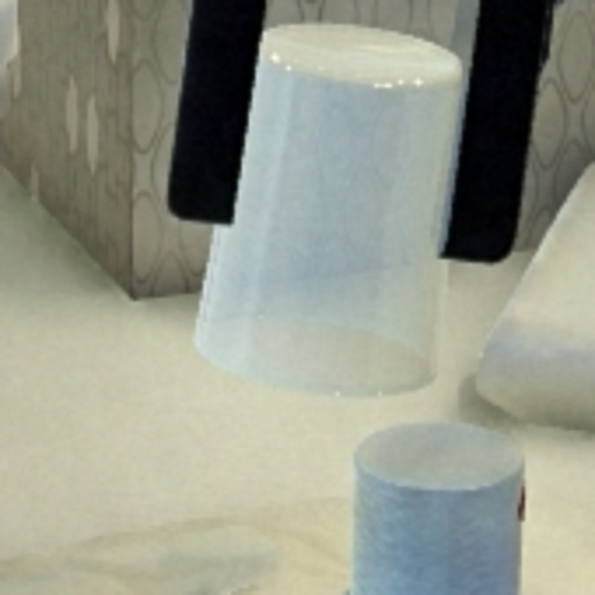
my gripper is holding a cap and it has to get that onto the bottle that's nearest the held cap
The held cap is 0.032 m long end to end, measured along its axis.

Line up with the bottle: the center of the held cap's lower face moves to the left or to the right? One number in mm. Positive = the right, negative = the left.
13
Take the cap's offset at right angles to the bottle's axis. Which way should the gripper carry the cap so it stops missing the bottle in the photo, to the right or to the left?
It should carry it to the right.
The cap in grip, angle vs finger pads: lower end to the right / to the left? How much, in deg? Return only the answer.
0 deg
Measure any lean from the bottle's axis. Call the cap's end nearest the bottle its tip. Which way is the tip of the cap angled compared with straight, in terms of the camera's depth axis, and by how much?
Toward the camera, 5°
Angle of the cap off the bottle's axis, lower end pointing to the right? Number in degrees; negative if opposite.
-6
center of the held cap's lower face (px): (315, 356)
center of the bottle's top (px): (439, 452)
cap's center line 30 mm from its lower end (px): (357, 66)
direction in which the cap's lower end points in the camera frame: [-0.13, 0.95, 0.30]
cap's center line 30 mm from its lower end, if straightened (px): (324, 71)
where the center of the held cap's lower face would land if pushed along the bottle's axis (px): (312, 453)
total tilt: 8 deg
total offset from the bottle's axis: 13 mm
